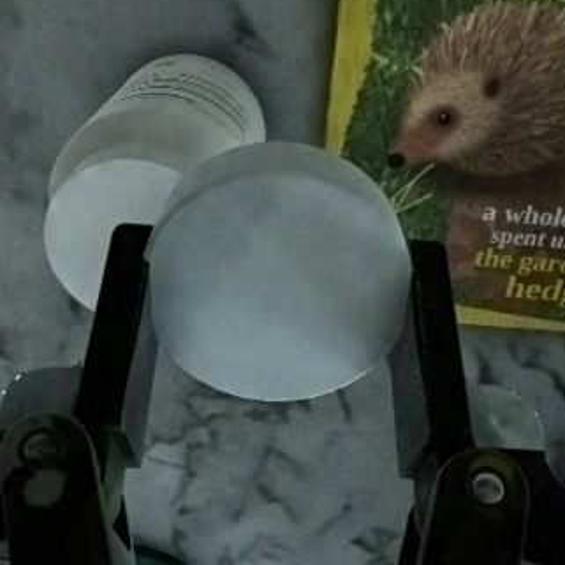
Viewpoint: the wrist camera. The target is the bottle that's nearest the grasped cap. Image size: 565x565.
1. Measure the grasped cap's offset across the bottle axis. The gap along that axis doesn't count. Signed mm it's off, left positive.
-28.0 mm

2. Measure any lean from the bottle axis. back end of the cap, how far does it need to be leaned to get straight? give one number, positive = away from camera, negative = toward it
-2.4°

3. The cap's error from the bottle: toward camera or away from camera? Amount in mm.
Toward camera, 16.2 mm.

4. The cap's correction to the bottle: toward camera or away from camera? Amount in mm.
Away from camera, 16.2 mm.

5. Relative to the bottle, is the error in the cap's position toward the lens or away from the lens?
Toward the lens
